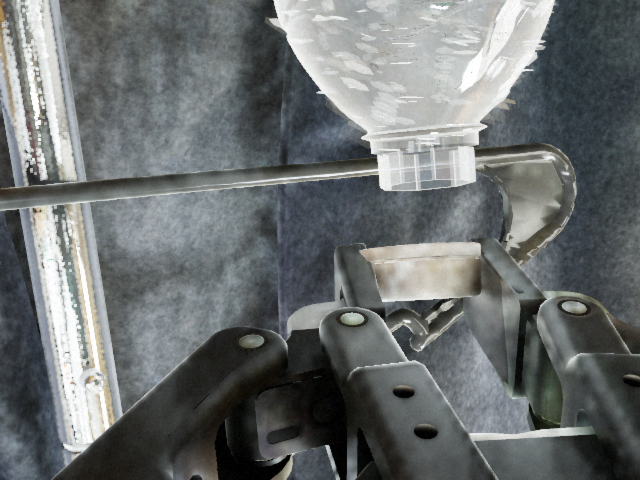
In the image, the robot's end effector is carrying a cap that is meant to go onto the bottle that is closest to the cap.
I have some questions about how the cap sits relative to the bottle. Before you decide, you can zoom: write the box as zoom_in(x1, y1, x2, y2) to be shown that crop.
zoom_in(310, 130, 560, 380)
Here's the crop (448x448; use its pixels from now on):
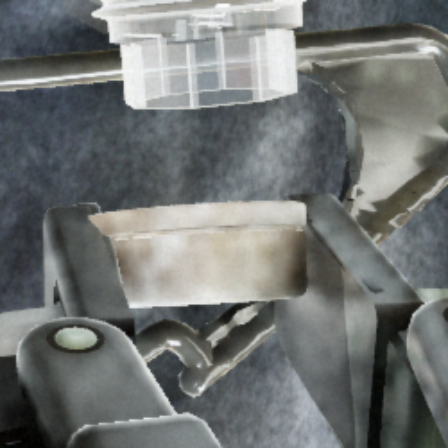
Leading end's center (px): (193, 210)
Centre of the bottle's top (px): (209, 97)
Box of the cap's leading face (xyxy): [84, 200, 304, 219]
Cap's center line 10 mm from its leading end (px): (198, 287)
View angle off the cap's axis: 86.7°
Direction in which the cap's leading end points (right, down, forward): [-0.06, -1.00, 0.08]
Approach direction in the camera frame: [-0.10, -0.98, -0.17]
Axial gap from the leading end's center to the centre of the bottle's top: 13.7 mm

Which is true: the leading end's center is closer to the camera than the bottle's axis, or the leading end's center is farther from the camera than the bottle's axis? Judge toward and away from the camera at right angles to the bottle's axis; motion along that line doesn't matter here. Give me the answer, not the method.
Closer

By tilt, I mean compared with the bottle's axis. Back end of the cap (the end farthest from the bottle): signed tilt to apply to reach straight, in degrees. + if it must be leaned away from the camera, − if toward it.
14.2°

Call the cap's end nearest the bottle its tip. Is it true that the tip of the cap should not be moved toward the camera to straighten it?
No
